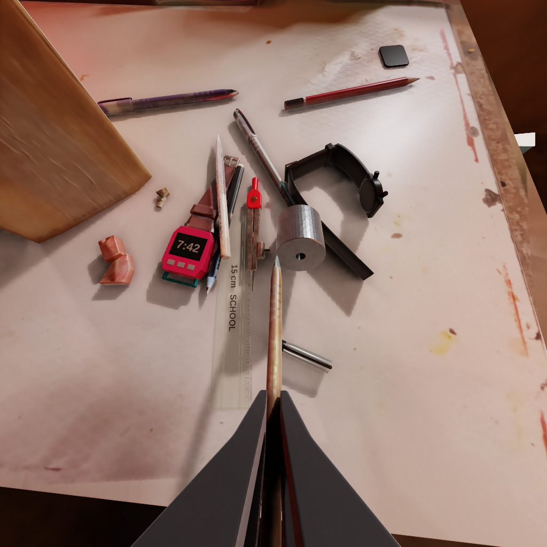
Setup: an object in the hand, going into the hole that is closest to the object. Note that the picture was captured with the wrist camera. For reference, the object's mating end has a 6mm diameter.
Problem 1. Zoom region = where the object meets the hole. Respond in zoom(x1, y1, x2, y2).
zoom(220, 230, 320, 330)
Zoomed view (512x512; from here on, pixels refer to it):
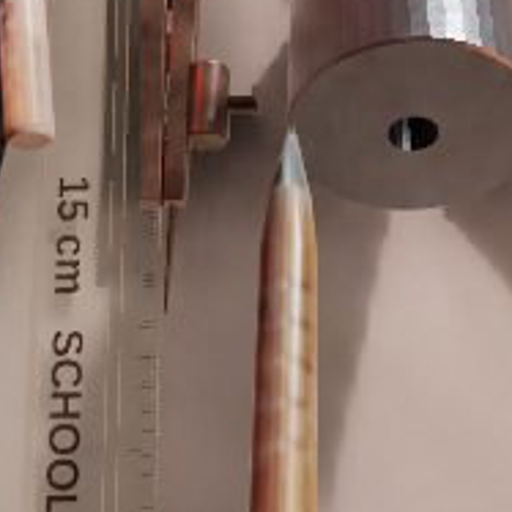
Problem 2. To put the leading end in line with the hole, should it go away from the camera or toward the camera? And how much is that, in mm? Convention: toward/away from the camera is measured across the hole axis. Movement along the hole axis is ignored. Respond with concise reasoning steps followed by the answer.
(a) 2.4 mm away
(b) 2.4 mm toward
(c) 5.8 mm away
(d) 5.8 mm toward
Leading end at x=290, y=126, hole at x=413, y=133
Gap along the axis ≈ 3.4 mm
Pushed straight in, it lands at x=291, y=107
Its miss has a component of 28.3 px toward the camera
Scale that way ≈ 4.85 px/mm
Offset = 28.3 / 4.85 = 5.8 mm
=> c
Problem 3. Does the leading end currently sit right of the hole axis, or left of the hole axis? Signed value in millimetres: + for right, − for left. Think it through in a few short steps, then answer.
Leading end at x=290, y=126, hole at x=413, y=133
Gap along the axis ≈ 3.4 mm
Pushed straight in, it lands at x=291, y=107
Its miss has a component of 121.3 px left
Scale that way ≈ 7.16 px/mm
Offset = 121.3 / 7.16 = 16.9 mm
=> -16.9
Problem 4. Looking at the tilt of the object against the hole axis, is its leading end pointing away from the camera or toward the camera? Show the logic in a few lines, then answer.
Leading end at x=290, y=126
50 mm back along its center line: x=282, y=472
If it were straight, that would be at x=279, y=467
The difference has a component of 5.4 px away from the camera
At about 3.92 px/mm, that's 5.4 / 3.92 = 1.4 mm
Its rear end leans asin(1.4 / 50) = 2° that way, so its leading end points toward the camera
=> Toward
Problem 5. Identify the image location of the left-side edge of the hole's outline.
x=387, y=134
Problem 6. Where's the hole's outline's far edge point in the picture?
x=412, y=150
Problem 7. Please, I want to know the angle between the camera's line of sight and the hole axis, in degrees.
48 deg
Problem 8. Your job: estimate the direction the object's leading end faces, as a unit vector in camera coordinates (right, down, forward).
[0.03, -0.81, 0.58]
